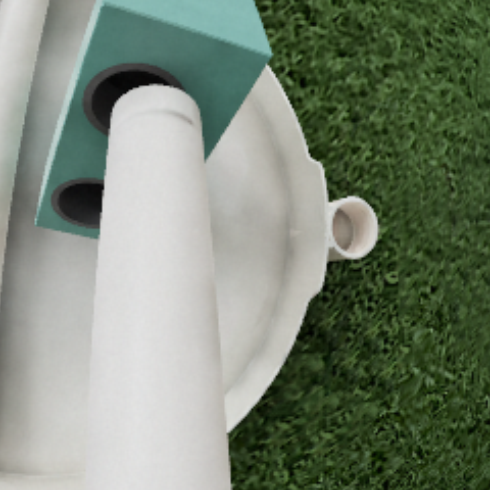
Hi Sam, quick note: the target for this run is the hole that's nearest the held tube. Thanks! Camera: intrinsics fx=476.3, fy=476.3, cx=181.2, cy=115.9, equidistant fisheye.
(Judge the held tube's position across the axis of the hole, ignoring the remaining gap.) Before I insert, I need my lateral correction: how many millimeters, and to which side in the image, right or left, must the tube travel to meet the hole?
7 mm, left
